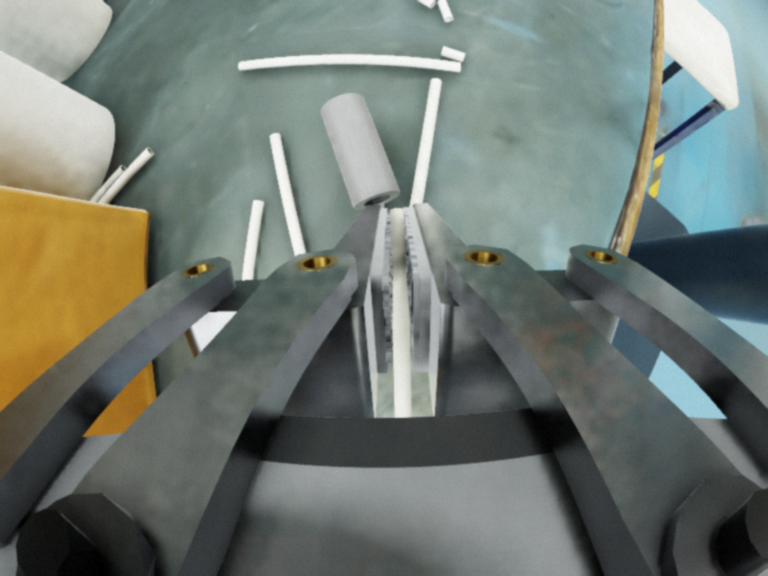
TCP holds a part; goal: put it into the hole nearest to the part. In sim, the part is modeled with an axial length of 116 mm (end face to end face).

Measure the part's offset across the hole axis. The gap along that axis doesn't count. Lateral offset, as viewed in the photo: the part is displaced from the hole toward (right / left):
Right
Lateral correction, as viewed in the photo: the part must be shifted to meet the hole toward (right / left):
Left
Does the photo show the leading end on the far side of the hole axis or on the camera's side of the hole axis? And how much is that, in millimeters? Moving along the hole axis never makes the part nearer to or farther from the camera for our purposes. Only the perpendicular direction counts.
camera's side, 6 mm
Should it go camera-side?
No.
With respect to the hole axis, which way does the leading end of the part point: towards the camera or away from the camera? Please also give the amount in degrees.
away, 9.5°
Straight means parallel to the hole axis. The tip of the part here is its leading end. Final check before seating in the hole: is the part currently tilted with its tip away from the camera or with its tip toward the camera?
It is tilted with its tip 9.5° away from the camera.
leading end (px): (397, 210)
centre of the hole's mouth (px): (377, 200)
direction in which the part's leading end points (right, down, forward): [-0.03, -0.99, 0.11]
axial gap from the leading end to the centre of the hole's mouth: 7 mm
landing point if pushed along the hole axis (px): (390, 191)
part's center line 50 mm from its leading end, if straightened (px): (446, 352)
